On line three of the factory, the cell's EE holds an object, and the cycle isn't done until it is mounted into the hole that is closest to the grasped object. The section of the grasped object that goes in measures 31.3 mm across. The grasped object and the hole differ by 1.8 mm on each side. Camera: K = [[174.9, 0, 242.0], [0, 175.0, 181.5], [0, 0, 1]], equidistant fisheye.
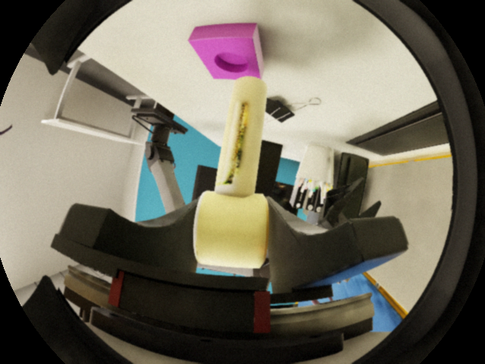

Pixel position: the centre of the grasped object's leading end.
x=250, y=84

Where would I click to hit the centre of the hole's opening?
x=231, y=63

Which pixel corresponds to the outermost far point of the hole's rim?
x=229, y=71

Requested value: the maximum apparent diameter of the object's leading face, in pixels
32

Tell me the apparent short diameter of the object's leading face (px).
17

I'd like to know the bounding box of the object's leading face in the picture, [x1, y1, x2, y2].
[234, 75, 266, 92]

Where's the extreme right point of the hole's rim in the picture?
x=248, y=67

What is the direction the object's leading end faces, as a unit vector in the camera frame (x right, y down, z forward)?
[0.10, -0.99, 0.05]

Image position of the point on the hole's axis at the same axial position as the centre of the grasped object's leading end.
x=225, y=82

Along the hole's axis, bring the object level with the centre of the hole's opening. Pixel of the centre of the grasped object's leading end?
x=255, y=64

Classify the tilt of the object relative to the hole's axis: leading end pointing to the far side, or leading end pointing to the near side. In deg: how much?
6° to the far side

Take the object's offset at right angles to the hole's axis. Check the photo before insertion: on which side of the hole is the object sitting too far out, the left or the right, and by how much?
The right, 22.6 mm

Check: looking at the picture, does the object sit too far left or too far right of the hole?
Too far right

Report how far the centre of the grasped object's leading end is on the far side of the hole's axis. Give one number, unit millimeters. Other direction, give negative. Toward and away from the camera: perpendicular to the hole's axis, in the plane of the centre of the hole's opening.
-7.6

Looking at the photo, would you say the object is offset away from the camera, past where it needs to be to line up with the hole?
No
